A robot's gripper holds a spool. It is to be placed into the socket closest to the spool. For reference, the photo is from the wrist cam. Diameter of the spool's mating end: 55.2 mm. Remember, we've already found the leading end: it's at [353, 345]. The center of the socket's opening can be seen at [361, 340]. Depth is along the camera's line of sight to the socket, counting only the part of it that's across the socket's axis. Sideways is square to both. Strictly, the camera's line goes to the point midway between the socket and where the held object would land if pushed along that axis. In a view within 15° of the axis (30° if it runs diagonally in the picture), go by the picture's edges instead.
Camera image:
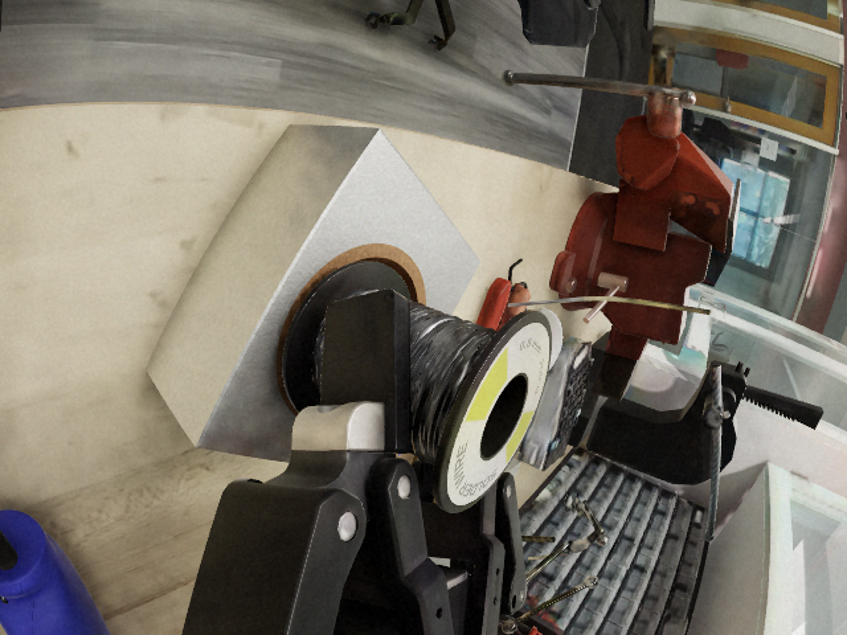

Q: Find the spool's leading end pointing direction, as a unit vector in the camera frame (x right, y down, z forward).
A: [-0.78, -0.30, 0.55]
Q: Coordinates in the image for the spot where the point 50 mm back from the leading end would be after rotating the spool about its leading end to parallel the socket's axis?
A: [483, 420]
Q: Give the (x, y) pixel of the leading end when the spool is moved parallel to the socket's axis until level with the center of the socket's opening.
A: [344, 340]
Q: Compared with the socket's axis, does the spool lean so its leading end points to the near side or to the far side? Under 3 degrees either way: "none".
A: none
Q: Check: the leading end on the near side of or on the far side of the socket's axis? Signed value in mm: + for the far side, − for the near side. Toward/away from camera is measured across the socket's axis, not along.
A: -7
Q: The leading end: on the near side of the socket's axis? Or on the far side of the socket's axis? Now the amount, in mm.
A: Near side, 7 mm
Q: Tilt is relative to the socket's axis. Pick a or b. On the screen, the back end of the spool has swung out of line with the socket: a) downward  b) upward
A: b
